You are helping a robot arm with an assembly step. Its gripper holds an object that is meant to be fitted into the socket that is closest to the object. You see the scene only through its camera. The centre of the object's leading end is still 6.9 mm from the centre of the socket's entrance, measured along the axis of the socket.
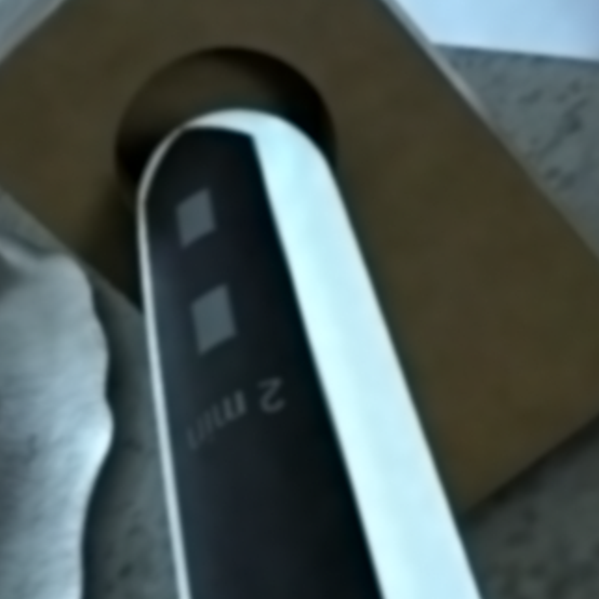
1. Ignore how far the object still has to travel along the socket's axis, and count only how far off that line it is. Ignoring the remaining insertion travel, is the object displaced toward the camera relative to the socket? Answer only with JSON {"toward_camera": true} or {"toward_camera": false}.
{"toward_camera": false}

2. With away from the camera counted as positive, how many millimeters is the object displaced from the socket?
1.6 mm

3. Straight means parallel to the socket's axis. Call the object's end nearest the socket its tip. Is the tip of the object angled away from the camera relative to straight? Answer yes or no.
no

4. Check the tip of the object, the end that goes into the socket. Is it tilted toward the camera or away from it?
Toward the camera

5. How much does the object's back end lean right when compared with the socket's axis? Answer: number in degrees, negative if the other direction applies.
-1.4

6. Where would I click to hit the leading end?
[234, 192]

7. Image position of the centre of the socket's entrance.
[226, 157]

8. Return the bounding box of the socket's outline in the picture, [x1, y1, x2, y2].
[113, 46, 336, 258]

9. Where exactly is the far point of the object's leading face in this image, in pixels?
[255, 269]

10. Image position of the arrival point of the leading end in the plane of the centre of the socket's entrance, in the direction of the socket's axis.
[228, 168]

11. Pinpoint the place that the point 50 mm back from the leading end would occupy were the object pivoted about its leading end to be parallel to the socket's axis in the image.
[294, 418]
